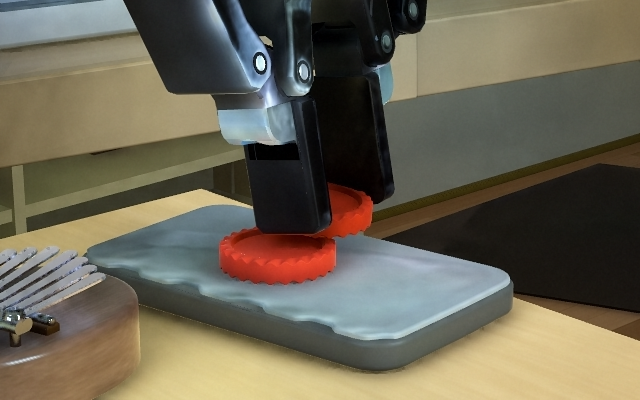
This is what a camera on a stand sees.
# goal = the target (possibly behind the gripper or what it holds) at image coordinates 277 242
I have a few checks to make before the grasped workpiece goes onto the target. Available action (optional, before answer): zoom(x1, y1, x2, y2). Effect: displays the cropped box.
zoom(150, 40, 510, 400)
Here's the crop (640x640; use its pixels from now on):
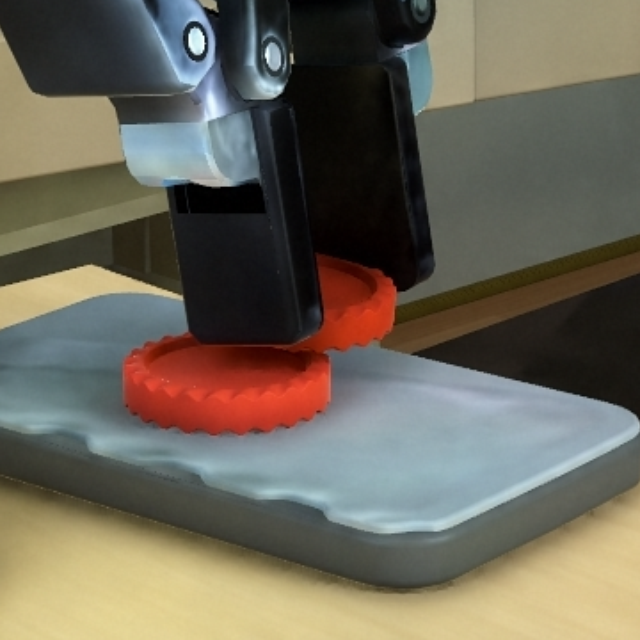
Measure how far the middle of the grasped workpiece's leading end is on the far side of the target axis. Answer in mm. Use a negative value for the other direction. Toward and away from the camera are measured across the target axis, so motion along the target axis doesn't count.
+13
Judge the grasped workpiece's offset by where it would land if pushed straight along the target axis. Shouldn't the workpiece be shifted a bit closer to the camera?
Yes
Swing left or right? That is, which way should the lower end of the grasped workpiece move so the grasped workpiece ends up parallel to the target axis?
Right
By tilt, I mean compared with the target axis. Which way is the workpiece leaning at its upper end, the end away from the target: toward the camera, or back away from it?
Toward the camera
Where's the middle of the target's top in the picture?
[226, 359]
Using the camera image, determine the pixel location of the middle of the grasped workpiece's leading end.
[292, 318]
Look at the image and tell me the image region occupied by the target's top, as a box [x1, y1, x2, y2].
[123, 327, 329, 394]
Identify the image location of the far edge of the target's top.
[227, 327]
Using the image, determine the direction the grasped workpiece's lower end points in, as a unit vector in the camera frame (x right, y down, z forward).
[-0.07, 0.94, 0.33]
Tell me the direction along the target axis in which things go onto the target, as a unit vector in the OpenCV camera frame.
[0.00, 0.95, 0.30]
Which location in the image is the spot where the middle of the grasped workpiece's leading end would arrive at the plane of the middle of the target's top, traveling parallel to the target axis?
[292, 331]
